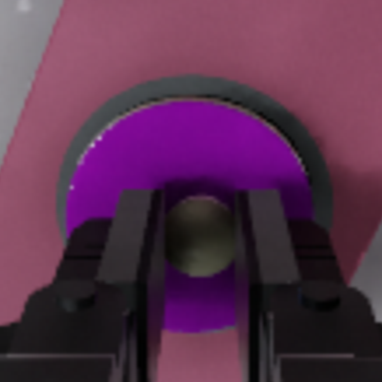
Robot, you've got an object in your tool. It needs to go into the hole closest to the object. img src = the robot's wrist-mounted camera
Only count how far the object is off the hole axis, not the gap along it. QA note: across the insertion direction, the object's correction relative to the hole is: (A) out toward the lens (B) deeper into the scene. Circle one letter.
B

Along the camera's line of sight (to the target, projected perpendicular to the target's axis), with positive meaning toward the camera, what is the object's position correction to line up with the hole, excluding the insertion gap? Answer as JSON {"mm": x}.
{"mm": -1.2}

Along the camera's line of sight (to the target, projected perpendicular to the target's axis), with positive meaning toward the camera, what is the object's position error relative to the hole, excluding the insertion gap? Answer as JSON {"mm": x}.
{"mm": 1.2}
